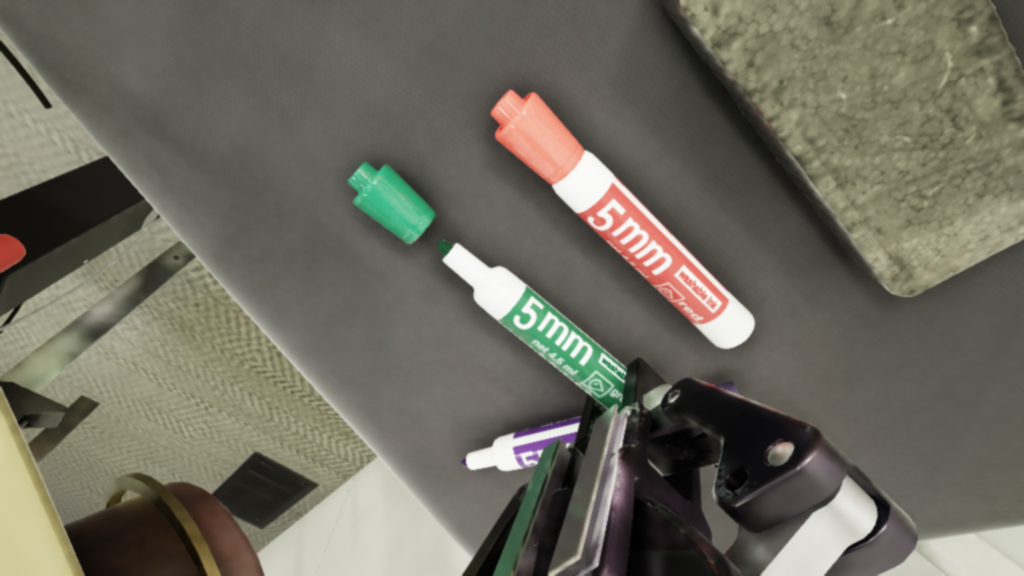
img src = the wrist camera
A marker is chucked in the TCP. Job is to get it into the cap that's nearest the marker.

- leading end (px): [438, 242]
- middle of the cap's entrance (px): [422, 228]
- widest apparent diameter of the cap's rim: 37 px
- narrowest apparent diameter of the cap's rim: 5 px
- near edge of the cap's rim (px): [424, 230]
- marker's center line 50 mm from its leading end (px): [540, 326]
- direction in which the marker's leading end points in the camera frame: [-0.76, -0.63, -0.19]
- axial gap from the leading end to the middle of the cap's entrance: 7.1 mm
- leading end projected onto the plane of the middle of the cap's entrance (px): [423, 229]

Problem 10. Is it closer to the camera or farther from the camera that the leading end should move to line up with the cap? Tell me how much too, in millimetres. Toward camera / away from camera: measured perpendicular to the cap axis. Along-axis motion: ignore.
Can't tell exactly from this view: somewhere between 1.0 mm closer and 10.0 mm farther. I'd look again from closer, or from another side.

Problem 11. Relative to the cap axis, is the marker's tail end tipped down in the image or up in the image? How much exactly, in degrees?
up, 1°

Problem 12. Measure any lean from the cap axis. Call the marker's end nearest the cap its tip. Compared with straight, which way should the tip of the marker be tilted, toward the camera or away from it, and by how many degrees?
Toward the camera, 9°
